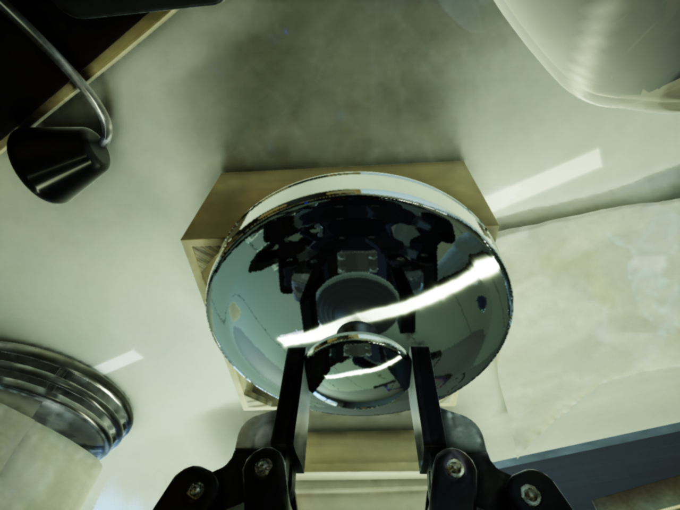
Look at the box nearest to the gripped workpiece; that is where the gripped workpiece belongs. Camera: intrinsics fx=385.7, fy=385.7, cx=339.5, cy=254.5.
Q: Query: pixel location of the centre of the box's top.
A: [343, 338]
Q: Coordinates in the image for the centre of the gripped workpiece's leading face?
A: [357, 304]
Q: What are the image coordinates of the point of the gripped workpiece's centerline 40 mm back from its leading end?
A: [357, 376]
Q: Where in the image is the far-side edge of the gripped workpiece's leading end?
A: [356, 392]
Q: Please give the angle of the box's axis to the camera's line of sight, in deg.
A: 50°
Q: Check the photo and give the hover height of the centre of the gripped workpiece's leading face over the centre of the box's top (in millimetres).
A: 4.1 mm
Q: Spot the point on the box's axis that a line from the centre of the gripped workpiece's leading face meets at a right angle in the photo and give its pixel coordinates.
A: [343, 345]
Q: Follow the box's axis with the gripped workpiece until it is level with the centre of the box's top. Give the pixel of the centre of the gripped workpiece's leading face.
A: [356, 298]
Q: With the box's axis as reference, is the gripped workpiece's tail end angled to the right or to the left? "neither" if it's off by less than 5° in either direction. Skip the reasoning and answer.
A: neither
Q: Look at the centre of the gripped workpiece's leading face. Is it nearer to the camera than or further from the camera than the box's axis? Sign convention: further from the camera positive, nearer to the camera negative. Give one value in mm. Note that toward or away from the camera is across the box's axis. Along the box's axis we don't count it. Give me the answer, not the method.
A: -28.7
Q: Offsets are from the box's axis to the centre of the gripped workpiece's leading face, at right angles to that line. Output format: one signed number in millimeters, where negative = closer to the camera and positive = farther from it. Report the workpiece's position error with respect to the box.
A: -28.7
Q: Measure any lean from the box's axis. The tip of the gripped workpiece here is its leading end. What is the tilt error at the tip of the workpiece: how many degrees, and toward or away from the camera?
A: 3° away from the camera
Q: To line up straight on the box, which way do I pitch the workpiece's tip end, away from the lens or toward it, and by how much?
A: Toward the lens, 3°
